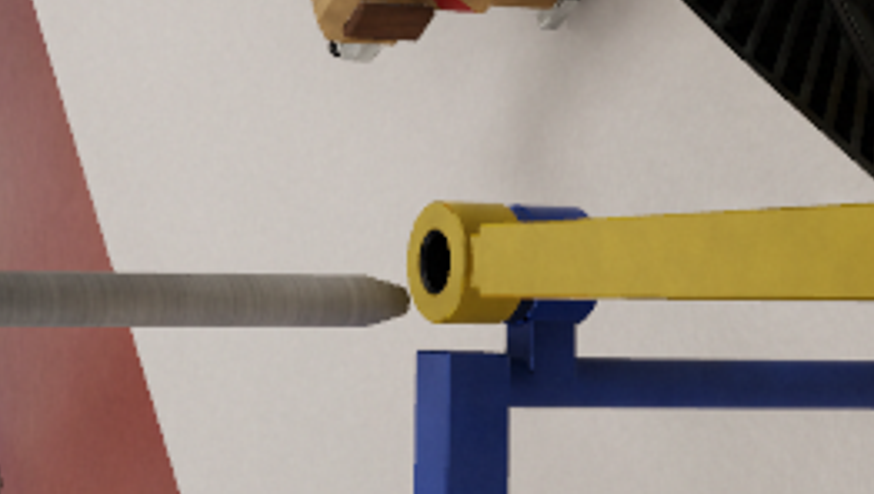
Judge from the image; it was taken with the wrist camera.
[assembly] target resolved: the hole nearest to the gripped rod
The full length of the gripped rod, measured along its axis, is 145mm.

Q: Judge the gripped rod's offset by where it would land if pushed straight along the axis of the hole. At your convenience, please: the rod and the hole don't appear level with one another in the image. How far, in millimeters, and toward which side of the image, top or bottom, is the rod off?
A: Toward the bottom, 4.5 mm
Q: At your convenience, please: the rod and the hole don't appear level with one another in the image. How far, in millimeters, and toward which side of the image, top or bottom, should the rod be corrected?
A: Toward the top, 4.5 mm
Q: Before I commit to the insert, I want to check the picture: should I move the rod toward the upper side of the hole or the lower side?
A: Move it toward the upper side in the picture.
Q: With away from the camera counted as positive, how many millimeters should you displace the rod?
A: -2.5 mm
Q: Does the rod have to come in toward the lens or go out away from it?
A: in
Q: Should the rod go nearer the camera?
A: Yes
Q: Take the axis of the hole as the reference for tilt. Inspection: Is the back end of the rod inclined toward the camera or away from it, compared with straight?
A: The back end is inclined 6° toward the camera.
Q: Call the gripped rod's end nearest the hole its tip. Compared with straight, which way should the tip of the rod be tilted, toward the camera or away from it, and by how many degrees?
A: Toward the camera, 6°
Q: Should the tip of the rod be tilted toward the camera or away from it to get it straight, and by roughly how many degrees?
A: Toward the camera, 6°
